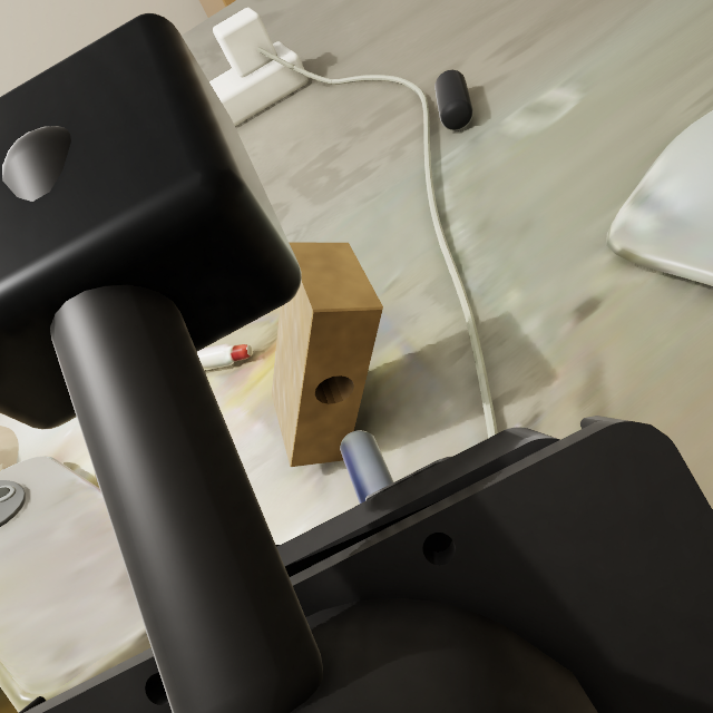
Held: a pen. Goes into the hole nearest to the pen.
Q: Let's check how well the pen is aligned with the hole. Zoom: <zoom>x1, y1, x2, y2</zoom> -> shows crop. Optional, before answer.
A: <zoom>240, 320, 420, 500</zoom>
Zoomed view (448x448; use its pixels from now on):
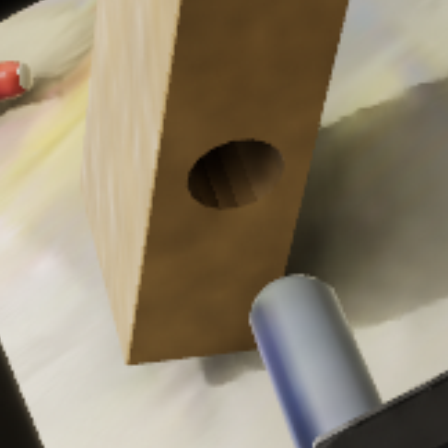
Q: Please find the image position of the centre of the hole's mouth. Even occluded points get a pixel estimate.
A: (236, 174)
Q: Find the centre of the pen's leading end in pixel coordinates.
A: (288, 297)
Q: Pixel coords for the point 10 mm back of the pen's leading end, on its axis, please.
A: (309, 350)
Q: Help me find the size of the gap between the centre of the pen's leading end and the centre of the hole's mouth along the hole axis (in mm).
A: 23.8 mm
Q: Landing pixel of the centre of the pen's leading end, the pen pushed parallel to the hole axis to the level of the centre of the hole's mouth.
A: (245, 182)
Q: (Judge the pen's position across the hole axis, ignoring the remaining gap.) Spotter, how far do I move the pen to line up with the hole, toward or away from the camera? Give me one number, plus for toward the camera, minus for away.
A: +2.2 mm
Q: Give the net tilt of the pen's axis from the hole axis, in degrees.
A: 1°
